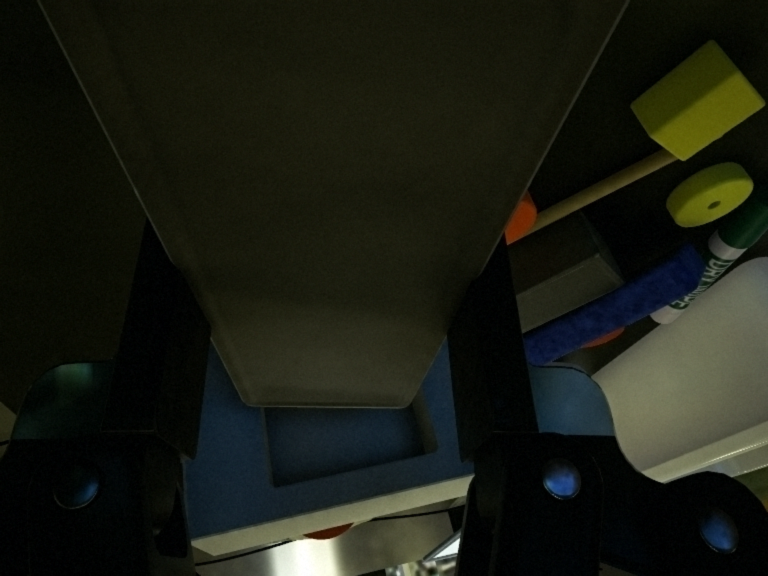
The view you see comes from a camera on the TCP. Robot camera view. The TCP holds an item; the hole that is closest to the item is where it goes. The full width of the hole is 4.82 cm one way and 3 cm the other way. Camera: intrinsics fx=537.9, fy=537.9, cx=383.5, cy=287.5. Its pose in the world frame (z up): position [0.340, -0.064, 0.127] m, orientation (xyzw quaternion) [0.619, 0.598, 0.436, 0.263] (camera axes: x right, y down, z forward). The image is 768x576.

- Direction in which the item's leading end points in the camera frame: [-0.10, 0.45, 0.89]
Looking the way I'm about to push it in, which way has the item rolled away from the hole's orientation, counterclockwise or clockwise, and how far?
Clockwise, 12°.
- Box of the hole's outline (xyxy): [257, 356, 439, 488]
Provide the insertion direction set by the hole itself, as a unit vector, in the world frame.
[1.00, 0.00, 0.00]
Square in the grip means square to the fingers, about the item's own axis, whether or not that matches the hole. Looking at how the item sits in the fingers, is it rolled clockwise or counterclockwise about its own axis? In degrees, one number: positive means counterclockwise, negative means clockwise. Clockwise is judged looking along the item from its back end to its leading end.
-1
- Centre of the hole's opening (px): (347, 417)
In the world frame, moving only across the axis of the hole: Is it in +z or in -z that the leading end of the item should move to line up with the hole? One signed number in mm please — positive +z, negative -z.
14.5
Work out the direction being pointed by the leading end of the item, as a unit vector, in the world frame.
[1.00, 0.01, -0.07]
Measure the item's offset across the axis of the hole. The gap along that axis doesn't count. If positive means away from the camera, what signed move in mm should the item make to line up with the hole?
-13.4 mm
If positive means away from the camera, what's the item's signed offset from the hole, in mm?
+13.4 mm
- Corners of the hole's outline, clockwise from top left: (257, 385), (413, 356), (439, 451), (270, 488)
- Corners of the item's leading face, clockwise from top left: (253, 314), (405, 318), (408, 409), (243, 407)
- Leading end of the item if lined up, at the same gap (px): (348, 406)
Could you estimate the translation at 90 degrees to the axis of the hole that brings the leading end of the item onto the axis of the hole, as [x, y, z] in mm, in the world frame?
[0.0, 2.8, 14.5]
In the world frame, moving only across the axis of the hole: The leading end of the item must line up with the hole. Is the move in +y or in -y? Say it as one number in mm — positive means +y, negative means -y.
2.8
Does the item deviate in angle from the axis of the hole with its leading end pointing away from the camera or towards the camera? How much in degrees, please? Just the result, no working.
Away, 4°
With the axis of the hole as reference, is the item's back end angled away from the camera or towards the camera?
Towards
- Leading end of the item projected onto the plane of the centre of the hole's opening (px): (329, 373)
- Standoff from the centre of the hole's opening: 9.8 mm
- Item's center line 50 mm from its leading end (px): (331, 280)
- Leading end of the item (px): (329, 360)
